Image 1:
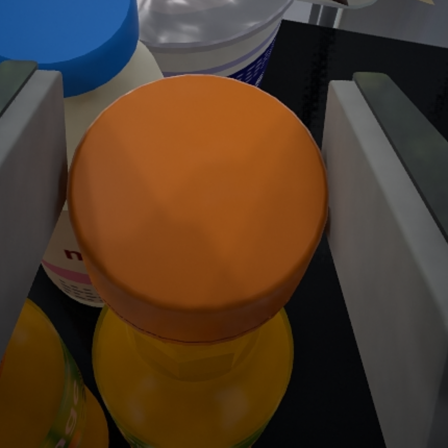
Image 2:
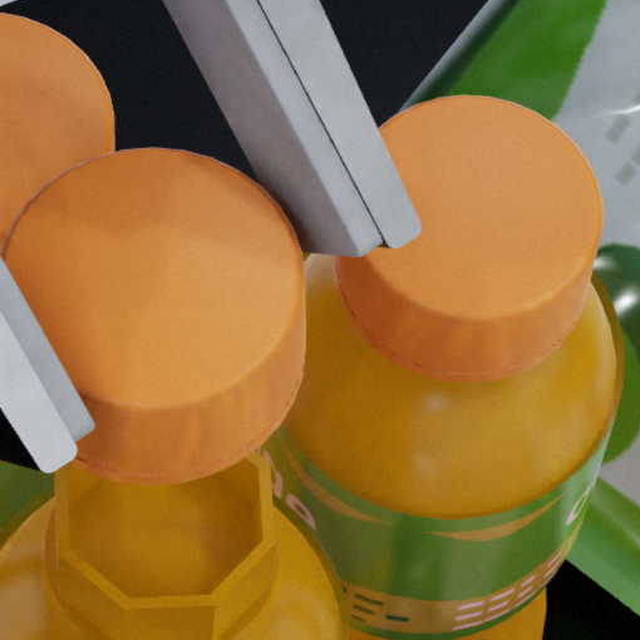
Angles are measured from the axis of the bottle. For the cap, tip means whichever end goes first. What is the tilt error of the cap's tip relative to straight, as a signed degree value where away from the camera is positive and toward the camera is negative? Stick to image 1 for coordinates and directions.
+3°
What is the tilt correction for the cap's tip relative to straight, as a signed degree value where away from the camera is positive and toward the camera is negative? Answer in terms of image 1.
-3°
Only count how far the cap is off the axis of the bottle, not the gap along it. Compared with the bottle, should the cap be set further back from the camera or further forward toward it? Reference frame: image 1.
Further back
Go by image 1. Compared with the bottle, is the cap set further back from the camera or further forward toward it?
Further forward
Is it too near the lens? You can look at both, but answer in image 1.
Yes
